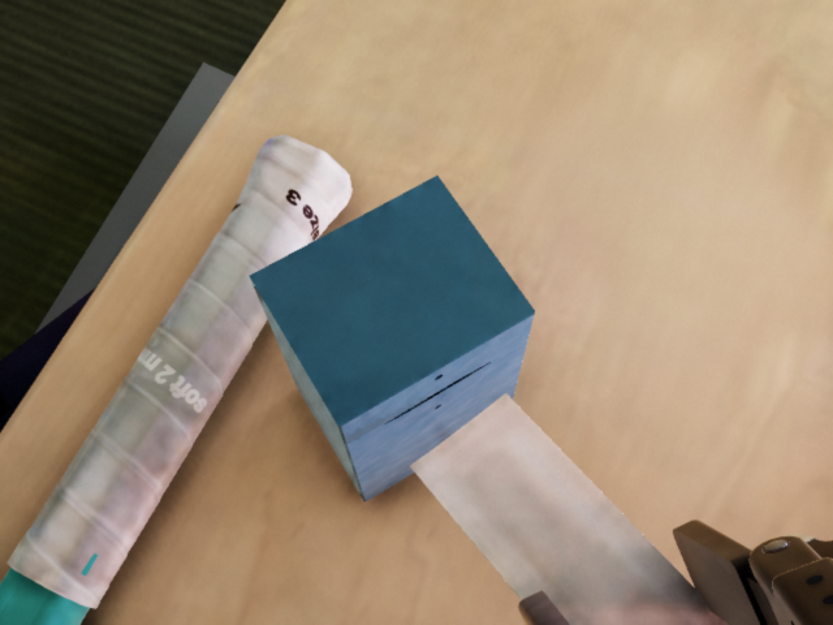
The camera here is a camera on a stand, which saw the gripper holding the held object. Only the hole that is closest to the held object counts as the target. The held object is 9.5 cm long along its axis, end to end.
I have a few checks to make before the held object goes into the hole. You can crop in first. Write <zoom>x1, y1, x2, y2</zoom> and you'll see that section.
<zoom>290, 175, 740, 625</zoom>
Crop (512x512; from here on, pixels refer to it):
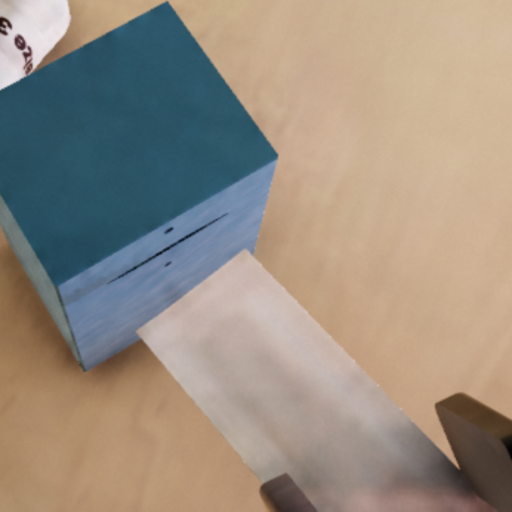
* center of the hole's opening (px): [168, 248]
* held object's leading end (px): [191, 289]
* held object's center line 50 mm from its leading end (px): [325, 438]
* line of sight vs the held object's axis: 65.6°
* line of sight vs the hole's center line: 74.7°
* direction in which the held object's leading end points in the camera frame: [-0.59, -0.62, 0.52]
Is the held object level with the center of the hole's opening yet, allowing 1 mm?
no
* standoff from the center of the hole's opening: 13.3 mm
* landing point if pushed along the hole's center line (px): [163, 247]
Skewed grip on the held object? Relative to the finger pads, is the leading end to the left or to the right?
left
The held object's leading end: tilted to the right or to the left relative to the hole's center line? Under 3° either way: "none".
left
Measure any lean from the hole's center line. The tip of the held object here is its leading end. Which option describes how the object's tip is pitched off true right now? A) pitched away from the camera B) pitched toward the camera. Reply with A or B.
A
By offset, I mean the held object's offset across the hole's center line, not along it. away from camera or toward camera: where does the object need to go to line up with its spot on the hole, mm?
away from camera, 3.0 mm
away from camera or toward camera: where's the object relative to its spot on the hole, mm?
toward camera, 3.0 mm
